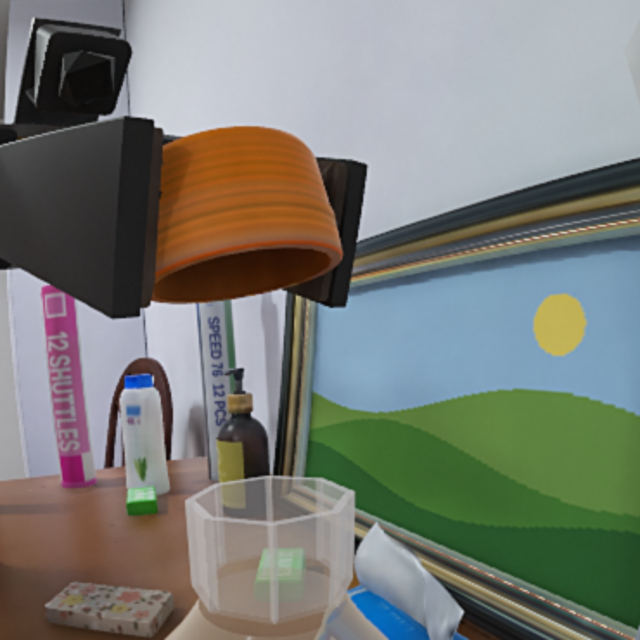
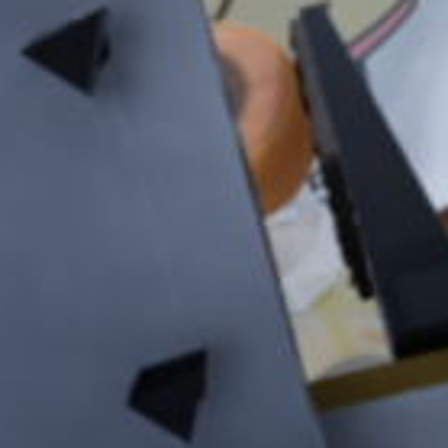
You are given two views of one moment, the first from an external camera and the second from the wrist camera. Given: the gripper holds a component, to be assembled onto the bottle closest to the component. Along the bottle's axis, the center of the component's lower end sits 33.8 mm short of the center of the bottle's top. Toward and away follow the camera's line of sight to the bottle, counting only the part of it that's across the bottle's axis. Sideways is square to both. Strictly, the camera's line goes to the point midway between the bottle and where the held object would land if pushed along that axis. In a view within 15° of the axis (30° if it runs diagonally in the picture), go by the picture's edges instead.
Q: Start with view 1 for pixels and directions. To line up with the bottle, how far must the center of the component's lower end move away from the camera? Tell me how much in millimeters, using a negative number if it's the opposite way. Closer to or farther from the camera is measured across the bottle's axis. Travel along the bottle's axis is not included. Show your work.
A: View 1: bottom at (241, 277), bottle at (270, 496)
View 2: bottom at (230, 149), bottle at (270, 230)
Let g be the gap along the axis, d the offset away from view 1's camera, and s the offset to the right in view 1
s ≈ -2.2 mm
In view 1 it looks 33.0 mm out along the axis: 0.96 g + 0.29 d = 33.0
In view 2 it looks -0.2 mm across the axis (right is positive): -0.78 d - 0.62 s = -0.2
Solving: g = 33.8 mm, d = 2.0 mm
So: -2.0
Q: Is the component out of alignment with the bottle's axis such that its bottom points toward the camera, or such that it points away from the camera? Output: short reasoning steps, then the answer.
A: Bottom at (241, 277)
10 mm back along its center line: (229, 218)
If it were straight, that would be at (236, 215)
The difference has a component of 1.5 px away from the camera
At about 1.65 px/mm, that's 1.5 / 1.65 = 0.9 mm
Its top leans asin(0.9 / 10) = 5° that way, so its bottom points toward the camera
So: Toward
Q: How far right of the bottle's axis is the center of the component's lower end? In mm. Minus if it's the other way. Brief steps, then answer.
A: Bottom at (241, 277), bottle at (270, 496)
Gap along the axis ≈ 33.8 mm
Pushed straight on, it lands at (256, 493)
Its miss has a component of 14.0 px left
Scale that way ≈ 6.35 px/mm
Offset = 14.0 / 6.35 = 2.2 mm
So: -2.2
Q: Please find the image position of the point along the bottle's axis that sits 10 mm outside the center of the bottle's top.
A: (267, 433)
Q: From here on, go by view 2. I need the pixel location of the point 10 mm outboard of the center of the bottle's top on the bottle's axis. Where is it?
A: (258, 206)
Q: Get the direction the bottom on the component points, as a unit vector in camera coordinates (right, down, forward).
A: [0.19, 0.48, 0.86]
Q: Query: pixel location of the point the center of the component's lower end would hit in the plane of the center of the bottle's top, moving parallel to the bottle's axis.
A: (274, 241)
